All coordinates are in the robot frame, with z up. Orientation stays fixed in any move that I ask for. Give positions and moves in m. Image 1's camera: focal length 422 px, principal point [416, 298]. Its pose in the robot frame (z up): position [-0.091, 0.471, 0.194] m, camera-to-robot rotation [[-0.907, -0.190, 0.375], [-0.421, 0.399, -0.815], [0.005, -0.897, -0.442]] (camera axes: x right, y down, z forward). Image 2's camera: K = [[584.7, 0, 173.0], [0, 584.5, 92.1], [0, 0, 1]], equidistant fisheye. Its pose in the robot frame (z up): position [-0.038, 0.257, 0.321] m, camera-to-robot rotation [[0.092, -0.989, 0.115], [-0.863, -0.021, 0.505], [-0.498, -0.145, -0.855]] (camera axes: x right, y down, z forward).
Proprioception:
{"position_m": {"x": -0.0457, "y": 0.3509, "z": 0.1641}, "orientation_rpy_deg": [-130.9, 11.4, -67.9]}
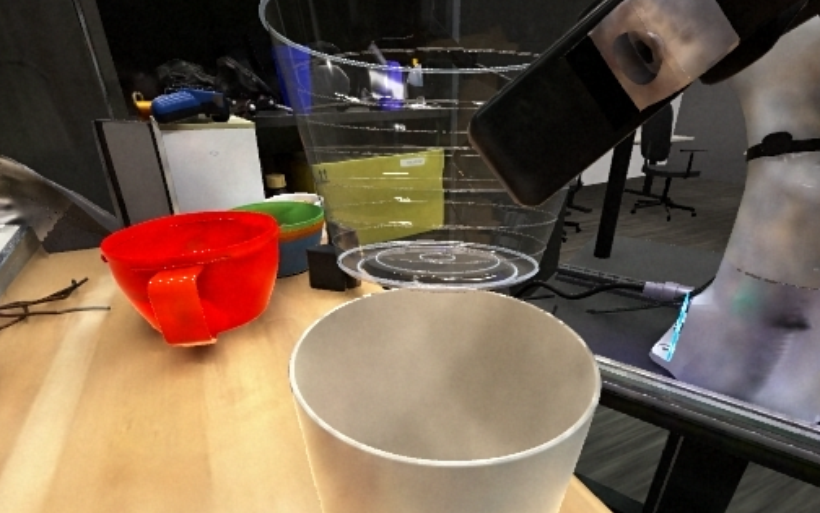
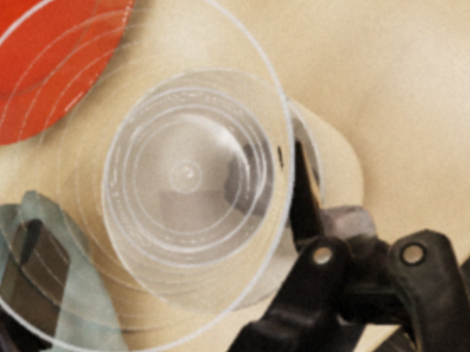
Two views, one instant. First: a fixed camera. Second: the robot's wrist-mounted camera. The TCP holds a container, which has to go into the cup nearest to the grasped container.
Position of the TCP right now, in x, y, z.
{"x": -0.0457, "y": 0.3509, "z": 0.1641}
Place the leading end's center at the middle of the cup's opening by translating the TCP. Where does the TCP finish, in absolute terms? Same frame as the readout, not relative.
{"x": -0.0507, "y": 0.3581, "z": 0.1393}
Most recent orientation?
[-130.9, 11.4, -67.9]
